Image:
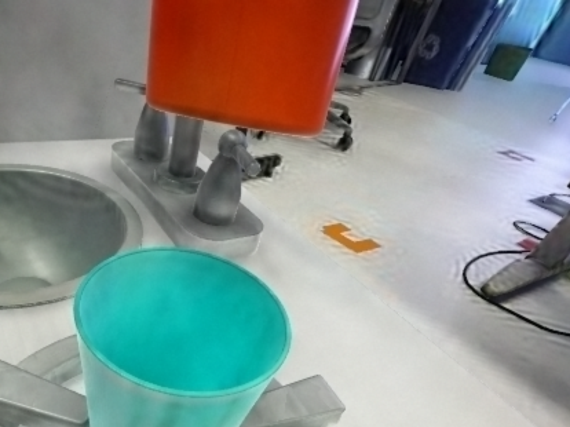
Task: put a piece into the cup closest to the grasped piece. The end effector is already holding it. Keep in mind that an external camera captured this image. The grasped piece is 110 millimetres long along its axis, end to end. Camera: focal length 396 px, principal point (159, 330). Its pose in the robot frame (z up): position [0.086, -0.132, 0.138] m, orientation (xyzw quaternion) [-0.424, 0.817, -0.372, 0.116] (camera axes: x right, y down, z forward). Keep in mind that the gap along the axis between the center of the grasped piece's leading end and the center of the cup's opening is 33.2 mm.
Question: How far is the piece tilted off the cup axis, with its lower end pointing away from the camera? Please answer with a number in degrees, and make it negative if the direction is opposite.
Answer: -13.7

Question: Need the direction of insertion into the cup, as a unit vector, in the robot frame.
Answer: [0.00, 0.00, -1.00]

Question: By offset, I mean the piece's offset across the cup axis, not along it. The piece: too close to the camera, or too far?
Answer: Too far

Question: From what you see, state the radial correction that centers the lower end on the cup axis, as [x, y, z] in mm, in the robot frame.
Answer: [-12.1, 15.4, 0.0]
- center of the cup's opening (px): (184, 307)
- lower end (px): (230, 122)
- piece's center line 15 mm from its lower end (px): (251, 29)
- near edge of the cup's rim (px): (165, 386)
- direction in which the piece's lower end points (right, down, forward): [-0.15, 0.85, 0.51]
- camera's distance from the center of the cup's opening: 8.9 cm
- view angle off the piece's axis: 88.3 degrees
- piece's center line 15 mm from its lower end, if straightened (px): (252, 29)
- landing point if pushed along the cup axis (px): (198, 260)
